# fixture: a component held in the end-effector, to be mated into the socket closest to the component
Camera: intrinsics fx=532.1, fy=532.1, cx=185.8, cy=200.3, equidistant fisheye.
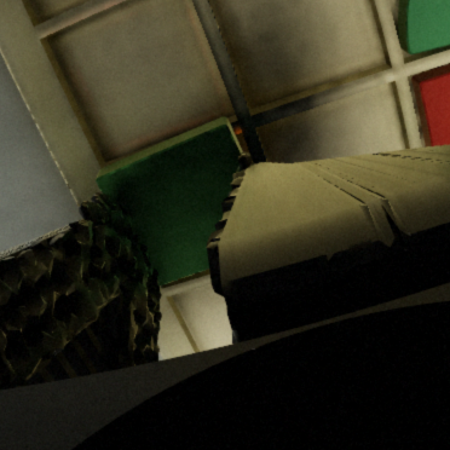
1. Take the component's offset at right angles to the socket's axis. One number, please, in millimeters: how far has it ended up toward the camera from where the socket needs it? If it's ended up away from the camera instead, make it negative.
+4.3 mm
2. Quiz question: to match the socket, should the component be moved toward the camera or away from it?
Away from it
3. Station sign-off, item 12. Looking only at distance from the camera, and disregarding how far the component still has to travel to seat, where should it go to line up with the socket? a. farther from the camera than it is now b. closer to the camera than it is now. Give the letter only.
a
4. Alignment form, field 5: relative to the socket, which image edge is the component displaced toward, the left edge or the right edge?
Left edge
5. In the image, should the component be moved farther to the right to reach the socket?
Yes
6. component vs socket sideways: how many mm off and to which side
1.8 mm, left
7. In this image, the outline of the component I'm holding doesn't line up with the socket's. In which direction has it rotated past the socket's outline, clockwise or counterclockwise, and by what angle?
Counterclockwise, 4°.
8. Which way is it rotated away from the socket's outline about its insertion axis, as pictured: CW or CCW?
CCW
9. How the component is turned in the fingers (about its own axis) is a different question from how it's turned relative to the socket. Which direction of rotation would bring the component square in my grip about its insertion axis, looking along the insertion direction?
Clockwise
